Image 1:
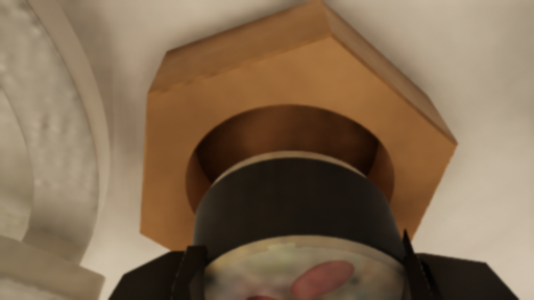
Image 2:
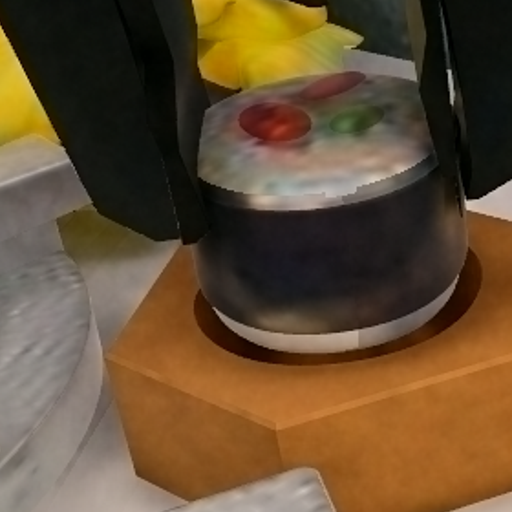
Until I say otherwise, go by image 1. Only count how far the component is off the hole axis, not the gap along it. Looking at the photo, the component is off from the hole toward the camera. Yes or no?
No

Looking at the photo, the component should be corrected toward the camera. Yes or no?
Yes

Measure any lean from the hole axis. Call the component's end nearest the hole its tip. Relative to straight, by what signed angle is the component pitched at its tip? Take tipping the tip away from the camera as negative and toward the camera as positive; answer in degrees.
+4°
